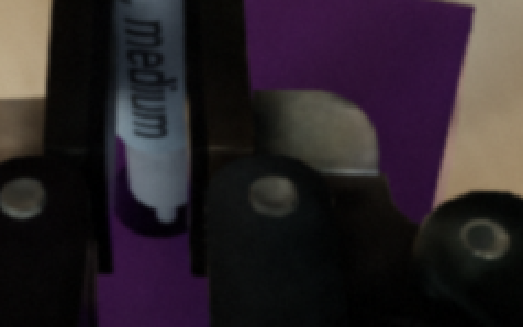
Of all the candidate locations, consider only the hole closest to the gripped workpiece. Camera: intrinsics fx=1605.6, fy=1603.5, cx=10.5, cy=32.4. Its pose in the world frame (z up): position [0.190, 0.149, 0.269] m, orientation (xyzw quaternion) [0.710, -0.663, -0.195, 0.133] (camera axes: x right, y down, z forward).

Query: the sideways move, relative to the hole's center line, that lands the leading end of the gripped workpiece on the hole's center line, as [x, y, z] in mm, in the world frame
[1.6, 1.0, -3.6]

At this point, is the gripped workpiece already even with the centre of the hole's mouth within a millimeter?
yes
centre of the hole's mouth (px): [160, 194]
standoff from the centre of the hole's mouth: 0 mm

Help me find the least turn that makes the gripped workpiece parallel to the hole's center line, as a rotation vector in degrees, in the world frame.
[0, -4, 1]
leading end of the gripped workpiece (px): [166, 218]
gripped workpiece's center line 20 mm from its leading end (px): [161, 128]

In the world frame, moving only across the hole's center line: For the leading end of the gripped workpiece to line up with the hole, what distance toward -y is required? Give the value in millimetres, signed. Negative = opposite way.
-1
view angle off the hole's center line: 32 degrees

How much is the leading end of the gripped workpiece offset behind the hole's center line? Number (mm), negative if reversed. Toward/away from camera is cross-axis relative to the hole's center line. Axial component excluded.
-4

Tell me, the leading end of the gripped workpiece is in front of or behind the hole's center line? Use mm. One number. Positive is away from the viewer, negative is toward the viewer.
-4
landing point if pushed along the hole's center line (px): [166, 219]
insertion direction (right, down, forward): [0.14, 0.61, 0.78]

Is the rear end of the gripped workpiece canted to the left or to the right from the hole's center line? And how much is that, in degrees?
2 degrees right

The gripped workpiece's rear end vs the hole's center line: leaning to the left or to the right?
right

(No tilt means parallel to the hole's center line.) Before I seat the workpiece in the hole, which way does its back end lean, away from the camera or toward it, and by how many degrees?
Away from the camera, by 3 degrees.

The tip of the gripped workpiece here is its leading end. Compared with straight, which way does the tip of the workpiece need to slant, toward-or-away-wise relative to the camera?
Away from the camera
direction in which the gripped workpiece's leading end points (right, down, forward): [0.11, 0.66, 0.75]

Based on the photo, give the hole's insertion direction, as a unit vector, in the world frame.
[-0.89, -0.14, -0.44]
